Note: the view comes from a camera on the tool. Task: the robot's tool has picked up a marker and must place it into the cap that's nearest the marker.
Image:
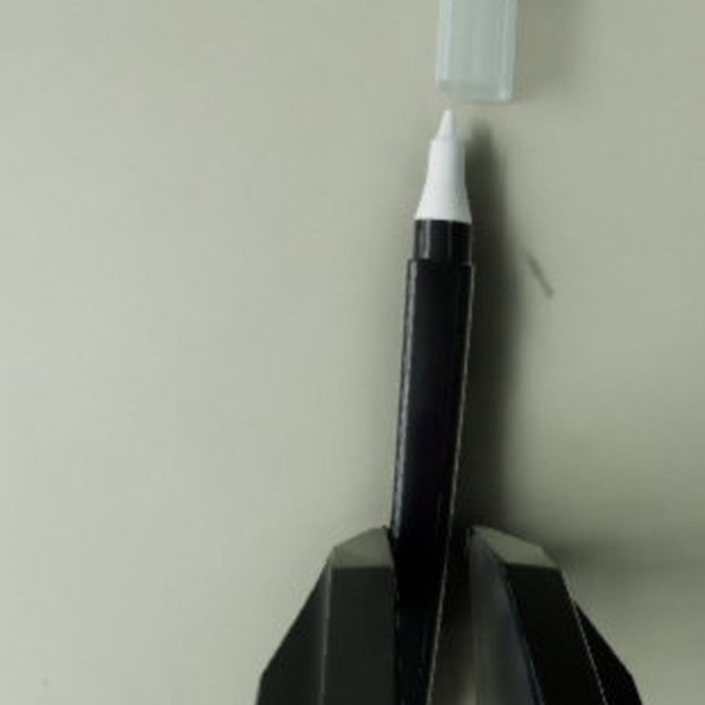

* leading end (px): (449, 109)
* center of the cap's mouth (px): (474, 90)
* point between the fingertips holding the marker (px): (417, 539)
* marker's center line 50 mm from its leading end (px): (428, 436)
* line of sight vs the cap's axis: 74°
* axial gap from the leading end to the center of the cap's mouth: 2.7 mm
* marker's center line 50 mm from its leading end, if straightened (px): (422, 434)
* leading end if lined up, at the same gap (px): (472, 108)
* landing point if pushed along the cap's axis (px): (450, 92)
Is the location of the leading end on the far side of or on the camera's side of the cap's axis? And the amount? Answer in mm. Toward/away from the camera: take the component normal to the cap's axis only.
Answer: far side, 2.1 mm
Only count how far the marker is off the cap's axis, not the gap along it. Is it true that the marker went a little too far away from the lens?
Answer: Yes
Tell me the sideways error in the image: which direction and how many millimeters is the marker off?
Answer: Left, 3.3 mm
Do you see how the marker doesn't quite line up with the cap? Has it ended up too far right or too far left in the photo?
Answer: It's ended up too far left.
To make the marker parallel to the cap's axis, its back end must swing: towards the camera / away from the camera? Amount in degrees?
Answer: away, 1°
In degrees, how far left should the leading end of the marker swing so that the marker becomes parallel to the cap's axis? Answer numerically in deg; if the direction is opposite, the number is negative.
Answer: -1
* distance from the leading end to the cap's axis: 3.9 mm
